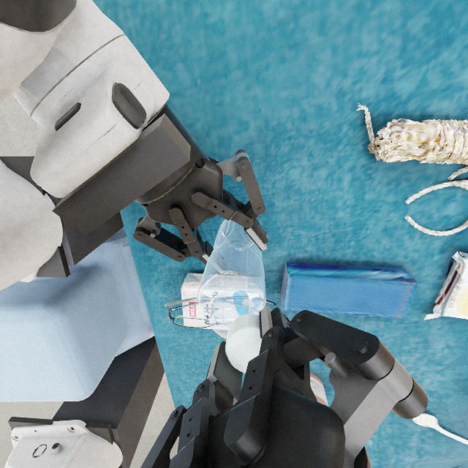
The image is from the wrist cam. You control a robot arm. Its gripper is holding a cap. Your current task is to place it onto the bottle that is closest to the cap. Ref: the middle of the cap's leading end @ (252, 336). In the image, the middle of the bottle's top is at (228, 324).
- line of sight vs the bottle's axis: 41°
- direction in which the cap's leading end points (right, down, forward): [0.08, -0.16, 0.98]
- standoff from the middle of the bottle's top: 5.7 mm
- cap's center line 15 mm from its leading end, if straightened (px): (251, 353)
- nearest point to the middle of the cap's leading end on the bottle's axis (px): (227, 329)
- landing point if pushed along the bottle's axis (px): (252, 330)
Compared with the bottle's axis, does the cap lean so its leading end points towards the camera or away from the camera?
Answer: away
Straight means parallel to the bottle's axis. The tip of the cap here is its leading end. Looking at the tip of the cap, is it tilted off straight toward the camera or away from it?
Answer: Away
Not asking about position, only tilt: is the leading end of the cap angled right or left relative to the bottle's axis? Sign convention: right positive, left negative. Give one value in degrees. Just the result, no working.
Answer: 1
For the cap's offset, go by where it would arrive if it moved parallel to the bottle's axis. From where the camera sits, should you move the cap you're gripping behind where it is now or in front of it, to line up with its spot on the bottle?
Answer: In front
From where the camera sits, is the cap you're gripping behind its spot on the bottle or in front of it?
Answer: Behind
